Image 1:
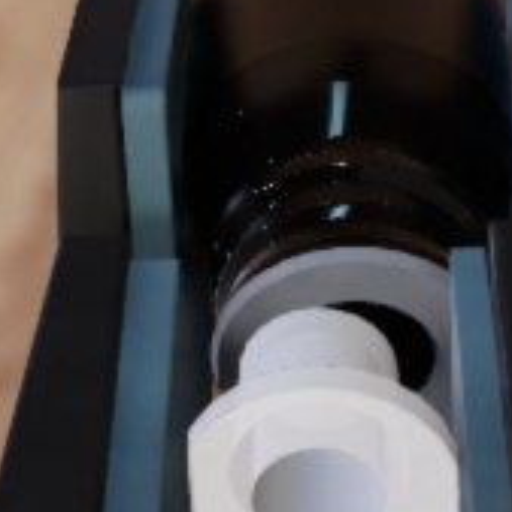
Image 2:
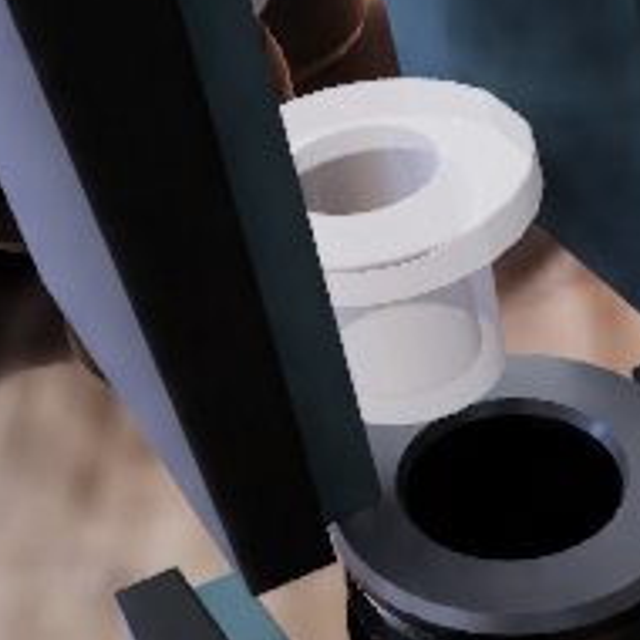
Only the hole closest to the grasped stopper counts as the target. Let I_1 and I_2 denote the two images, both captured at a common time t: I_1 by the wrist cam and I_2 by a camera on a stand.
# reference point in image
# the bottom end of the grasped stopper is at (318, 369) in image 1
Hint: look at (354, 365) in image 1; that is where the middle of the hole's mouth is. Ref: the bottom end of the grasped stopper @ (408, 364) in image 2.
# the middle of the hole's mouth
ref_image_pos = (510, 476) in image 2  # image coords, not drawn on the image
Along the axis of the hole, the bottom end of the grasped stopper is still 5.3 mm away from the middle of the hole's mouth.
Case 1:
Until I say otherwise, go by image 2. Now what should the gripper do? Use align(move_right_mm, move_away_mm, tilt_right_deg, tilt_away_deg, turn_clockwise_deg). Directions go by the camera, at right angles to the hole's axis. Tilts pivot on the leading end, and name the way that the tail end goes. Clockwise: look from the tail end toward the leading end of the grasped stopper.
align(3.8, -3.6, 1, -4, 0)
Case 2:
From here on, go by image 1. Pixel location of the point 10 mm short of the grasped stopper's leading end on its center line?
(319, 474)
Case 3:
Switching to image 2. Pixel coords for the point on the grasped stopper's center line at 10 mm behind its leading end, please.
(368, 207)
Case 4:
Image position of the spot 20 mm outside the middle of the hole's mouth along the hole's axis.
(448, 169)
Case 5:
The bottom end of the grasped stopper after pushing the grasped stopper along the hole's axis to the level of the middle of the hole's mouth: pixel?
(425, 438)
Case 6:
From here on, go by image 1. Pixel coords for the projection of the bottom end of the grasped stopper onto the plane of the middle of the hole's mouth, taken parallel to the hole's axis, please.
(317, 313)
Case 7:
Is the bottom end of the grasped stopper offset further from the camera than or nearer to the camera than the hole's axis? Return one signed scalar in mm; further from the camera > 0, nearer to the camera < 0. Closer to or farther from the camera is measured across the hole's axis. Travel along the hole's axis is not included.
-5
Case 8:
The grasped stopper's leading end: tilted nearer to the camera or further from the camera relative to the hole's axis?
Further
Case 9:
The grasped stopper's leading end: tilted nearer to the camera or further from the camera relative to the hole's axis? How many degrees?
Further, 4.5°
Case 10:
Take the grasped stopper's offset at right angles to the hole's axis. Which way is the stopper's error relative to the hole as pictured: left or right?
Left
